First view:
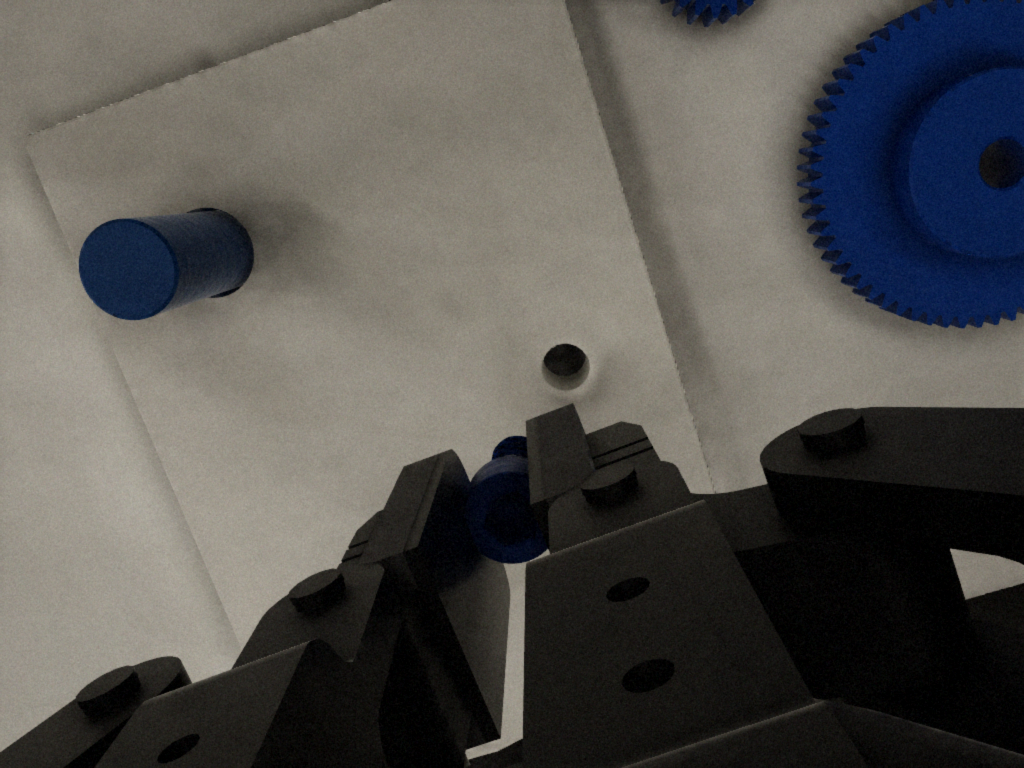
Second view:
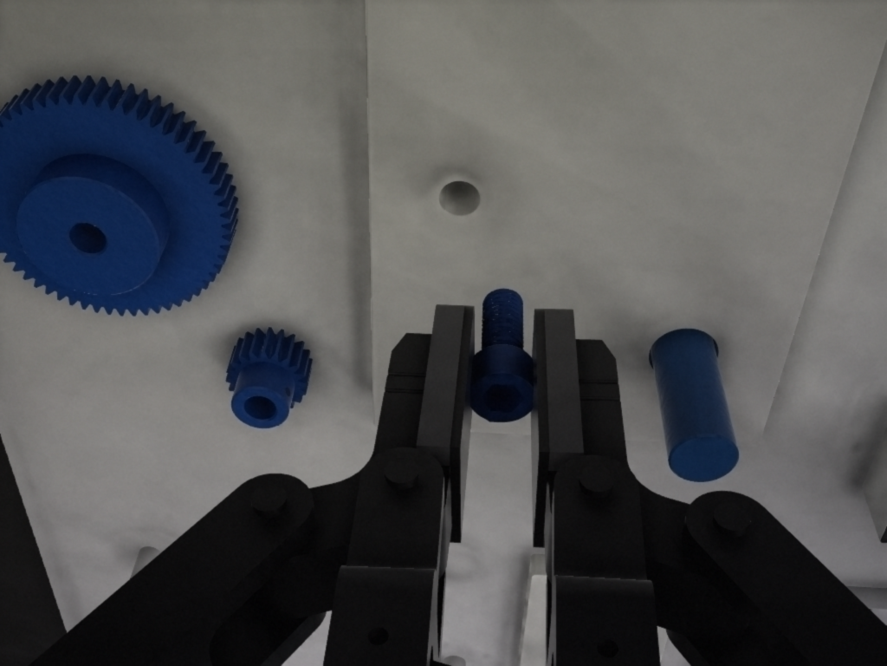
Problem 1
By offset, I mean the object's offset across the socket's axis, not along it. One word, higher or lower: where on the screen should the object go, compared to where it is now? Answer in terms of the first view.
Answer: higher
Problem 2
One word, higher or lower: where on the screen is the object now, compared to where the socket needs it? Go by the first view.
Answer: lower
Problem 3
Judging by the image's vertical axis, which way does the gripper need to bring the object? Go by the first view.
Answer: Up
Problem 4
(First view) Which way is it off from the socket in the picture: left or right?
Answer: Left
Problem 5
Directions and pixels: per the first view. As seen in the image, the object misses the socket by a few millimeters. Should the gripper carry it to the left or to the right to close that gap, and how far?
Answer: To the right, 8.2 mm
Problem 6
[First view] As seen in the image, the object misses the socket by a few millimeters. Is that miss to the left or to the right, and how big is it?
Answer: To the left, 8.2 mm
